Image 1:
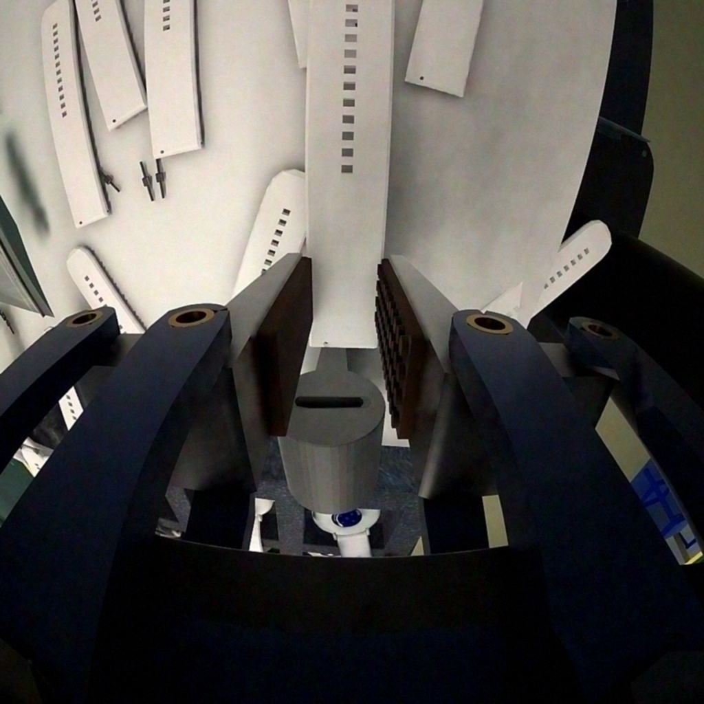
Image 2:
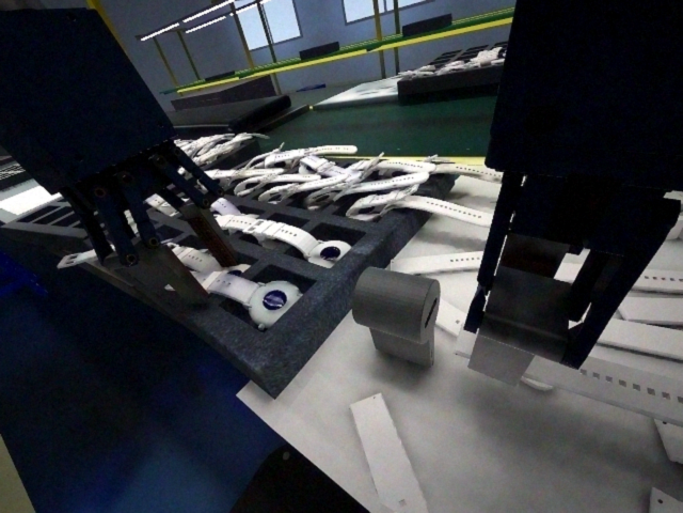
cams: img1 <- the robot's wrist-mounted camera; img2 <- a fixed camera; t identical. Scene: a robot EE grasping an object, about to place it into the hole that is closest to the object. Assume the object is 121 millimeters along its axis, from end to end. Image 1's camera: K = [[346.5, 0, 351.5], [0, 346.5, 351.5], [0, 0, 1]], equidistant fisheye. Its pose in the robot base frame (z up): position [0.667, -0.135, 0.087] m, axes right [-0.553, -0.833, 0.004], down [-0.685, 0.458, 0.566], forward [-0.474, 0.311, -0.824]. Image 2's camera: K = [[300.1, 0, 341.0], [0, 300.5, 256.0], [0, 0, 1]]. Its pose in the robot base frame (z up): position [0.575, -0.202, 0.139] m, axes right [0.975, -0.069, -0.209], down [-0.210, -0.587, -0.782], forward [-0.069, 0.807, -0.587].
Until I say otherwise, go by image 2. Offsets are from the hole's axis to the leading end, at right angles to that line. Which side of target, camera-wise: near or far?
Far.
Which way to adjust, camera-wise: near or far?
Near.
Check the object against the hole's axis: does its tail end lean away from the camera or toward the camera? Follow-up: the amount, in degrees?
Toward, 0.6°
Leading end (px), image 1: [343, 346]
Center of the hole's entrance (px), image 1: [328, 402]
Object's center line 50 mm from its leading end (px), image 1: [346, 187]
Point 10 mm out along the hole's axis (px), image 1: [327, 379]
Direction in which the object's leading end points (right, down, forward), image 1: [-0.03, 0.82, 0.57]
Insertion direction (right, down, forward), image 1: [-0.01, 0.82, 0.57]
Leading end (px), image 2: [457, 336]
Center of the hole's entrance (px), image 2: [431, 311]
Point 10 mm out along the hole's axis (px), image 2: [449, 316]
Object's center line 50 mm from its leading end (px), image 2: [569, 369]
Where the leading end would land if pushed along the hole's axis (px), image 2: [429, 328]
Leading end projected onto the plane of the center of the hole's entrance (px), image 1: [343, 383]
